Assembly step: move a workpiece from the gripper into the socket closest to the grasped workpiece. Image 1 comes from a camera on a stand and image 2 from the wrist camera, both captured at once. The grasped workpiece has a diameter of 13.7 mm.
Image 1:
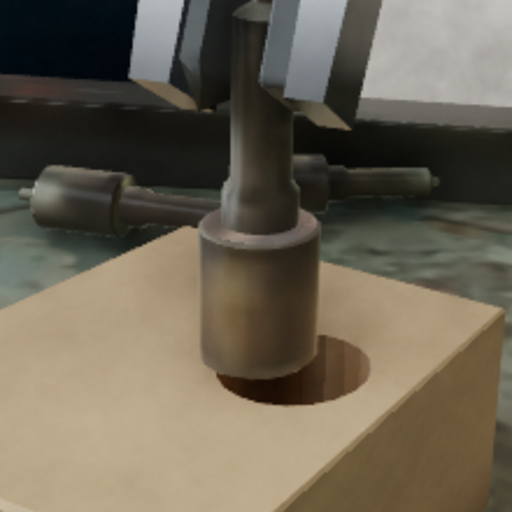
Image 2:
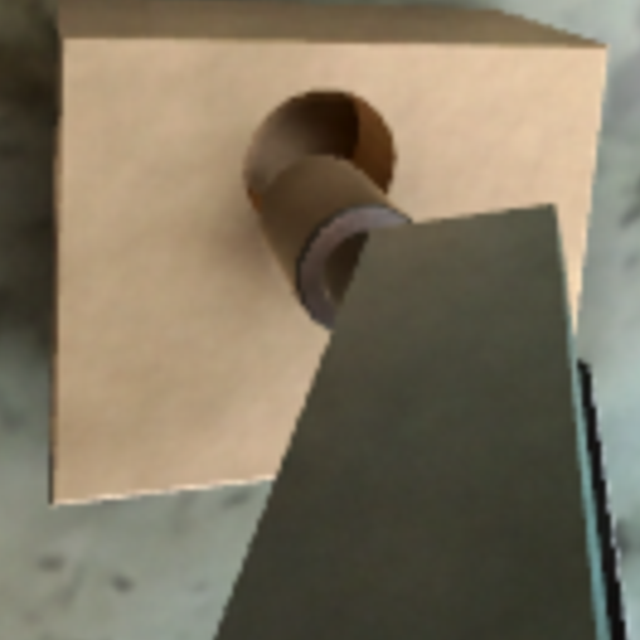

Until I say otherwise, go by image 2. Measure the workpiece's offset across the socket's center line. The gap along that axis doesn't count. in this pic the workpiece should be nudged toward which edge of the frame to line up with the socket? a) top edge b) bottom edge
a
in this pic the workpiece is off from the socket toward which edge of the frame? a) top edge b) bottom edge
b
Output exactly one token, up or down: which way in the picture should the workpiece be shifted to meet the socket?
up
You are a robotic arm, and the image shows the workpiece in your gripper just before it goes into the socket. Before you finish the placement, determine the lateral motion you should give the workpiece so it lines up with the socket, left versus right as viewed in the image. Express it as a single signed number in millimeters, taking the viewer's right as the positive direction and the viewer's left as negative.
+1 mm
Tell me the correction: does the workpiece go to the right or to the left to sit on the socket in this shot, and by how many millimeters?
To the right, 1 millimeter
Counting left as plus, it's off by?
1 mm
